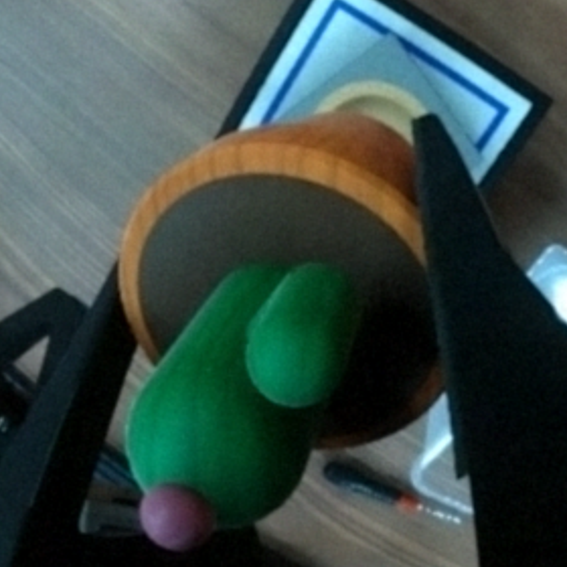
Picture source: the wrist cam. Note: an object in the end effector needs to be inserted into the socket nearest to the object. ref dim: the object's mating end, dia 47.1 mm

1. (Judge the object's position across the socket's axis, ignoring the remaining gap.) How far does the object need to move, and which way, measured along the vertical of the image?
13 mm toward the bottom

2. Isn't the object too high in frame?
Yes

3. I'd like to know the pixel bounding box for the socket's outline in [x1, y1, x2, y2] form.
[317, 94, 424, 199]

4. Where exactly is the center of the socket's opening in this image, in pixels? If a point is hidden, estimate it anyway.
(370, 148)

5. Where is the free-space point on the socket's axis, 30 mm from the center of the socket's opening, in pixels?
(365, 162)

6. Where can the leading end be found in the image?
(343, 198)

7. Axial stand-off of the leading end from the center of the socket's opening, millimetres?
Can't tell exactly from nearly end-on: about 119 to 146 mm. A look from the side would settle it.

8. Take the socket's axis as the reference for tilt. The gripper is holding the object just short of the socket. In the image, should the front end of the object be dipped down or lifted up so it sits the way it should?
down

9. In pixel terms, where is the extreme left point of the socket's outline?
(317, 146)

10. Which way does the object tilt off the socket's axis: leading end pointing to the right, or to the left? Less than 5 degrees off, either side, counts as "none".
none

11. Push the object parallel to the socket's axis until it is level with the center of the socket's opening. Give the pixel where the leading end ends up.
(377, 120)

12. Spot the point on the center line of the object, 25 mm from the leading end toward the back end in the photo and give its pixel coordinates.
(320, 241)

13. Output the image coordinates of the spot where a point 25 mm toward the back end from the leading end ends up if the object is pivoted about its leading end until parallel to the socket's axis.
(327, 234)

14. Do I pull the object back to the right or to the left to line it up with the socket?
left

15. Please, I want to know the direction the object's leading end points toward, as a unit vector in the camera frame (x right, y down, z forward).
[0.20, -0.31, 0.93]

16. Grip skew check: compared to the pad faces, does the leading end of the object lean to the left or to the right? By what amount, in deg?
0.0 degrees

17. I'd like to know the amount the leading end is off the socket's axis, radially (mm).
14
